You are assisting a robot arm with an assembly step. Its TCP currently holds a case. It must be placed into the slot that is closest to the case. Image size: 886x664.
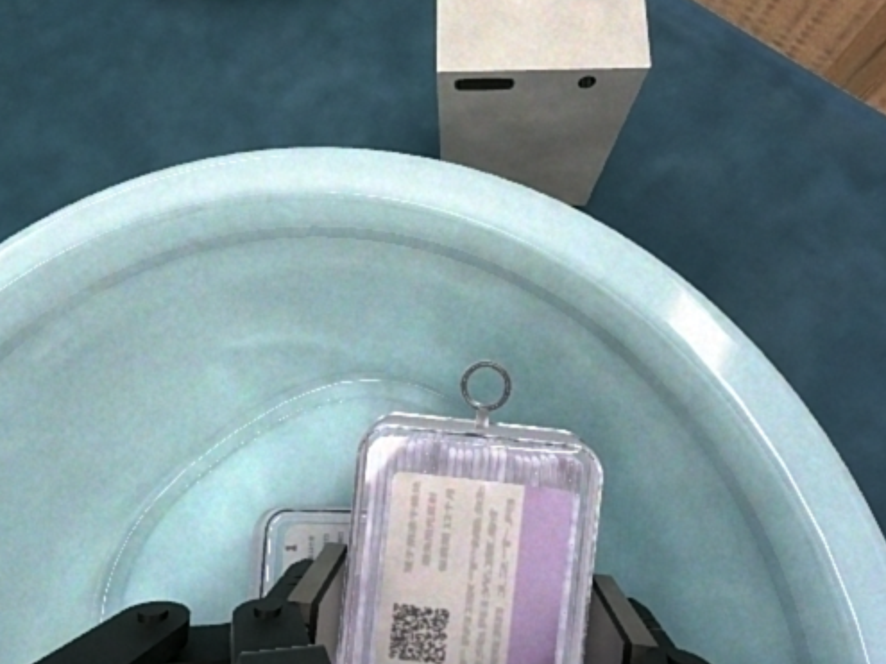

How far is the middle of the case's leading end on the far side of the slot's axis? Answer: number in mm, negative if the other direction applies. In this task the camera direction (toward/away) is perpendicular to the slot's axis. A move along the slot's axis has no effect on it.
+0.7
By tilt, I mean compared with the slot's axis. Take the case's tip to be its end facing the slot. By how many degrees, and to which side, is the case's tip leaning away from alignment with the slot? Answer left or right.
7 degrees, right
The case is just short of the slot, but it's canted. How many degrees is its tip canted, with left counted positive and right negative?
-7°
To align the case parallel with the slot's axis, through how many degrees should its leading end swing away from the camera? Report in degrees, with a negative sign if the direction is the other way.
+14
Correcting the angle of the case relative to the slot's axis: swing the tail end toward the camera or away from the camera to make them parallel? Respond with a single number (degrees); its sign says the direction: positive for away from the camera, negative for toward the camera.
-14
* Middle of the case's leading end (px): x=488, y=360
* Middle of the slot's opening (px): x=484, y=84
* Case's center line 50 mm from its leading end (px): x=467, y=563
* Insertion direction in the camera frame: [0.01, -0.97, 0.23]
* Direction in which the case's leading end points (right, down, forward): [0.10, -0.99, -0.02]
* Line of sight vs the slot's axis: 51°
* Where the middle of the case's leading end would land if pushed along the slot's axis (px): x=484, y=85
